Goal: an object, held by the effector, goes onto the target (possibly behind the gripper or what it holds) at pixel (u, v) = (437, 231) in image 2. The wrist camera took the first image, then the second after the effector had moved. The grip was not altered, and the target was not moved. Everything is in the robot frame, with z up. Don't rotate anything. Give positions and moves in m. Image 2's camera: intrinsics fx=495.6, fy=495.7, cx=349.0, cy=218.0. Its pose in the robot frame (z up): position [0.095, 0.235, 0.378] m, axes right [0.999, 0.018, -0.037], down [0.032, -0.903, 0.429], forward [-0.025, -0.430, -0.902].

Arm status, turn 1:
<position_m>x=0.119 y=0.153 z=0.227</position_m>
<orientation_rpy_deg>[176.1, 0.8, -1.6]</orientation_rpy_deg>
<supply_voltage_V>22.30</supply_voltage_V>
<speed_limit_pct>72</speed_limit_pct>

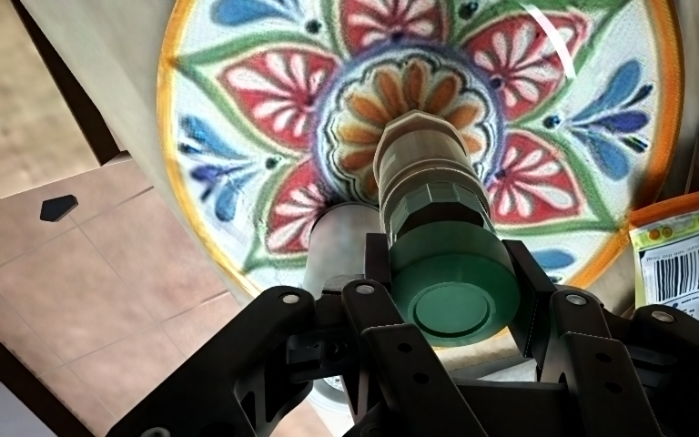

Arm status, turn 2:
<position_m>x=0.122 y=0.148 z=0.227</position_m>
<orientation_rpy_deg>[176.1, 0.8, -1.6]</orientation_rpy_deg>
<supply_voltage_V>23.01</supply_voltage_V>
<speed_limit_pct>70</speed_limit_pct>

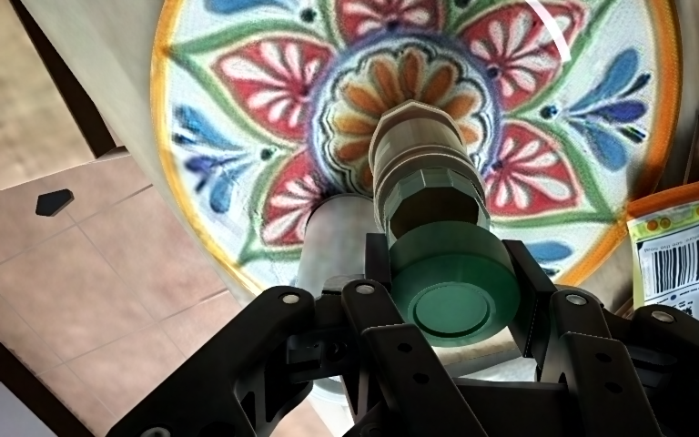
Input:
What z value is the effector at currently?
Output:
0.227 m

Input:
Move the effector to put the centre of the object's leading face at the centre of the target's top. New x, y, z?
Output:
x=0.119 y=0.158 z=0.220
